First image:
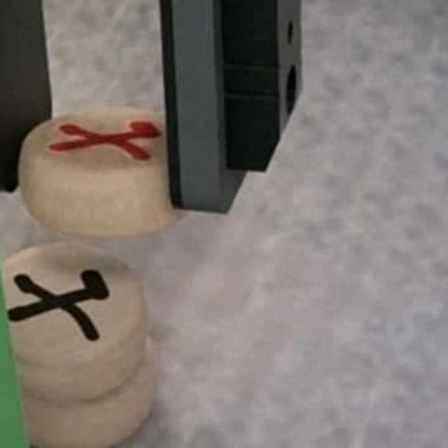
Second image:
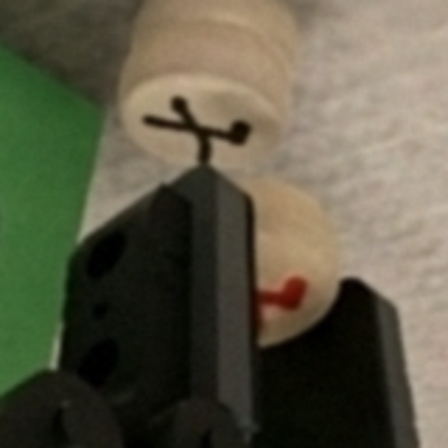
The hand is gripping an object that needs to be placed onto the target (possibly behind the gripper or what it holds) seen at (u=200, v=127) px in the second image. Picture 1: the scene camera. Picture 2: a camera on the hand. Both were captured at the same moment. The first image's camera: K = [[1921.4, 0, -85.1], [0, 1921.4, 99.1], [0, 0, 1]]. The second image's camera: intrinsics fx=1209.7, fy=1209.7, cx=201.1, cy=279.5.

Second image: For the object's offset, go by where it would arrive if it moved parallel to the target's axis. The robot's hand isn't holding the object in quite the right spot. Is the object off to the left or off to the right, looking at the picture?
It's off to the right.
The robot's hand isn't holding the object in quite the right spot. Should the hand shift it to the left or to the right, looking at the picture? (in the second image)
It should shift it to the left.
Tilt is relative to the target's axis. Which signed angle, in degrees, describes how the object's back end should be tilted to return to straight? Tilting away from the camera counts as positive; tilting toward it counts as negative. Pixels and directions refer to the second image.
+18°
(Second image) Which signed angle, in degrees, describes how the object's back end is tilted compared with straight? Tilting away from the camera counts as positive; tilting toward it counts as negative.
-18°
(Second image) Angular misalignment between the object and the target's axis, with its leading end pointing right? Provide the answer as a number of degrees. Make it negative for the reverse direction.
-9
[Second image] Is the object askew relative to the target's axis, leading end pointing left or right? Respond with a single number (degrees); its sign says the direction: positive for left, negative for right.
9
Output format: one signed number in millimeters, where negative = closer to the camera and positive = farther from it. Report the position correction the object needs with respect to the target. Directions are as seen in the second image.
-1.7
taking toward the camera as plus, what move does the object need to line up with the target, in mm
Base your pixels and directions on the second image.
+1.7 mm
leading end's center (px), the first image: [111, 205]
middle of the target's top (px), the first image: [59, 297]
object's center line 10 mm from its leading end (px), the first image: [108, 137]
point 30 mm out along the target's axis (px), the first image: [45, 143]
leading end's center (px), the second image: [244, 239]
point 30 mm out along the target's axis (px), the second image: [174, 318]
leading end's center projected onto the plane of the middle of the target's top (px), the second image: [255, 141]
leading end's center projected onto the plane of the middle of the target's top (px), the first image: [116, 285]
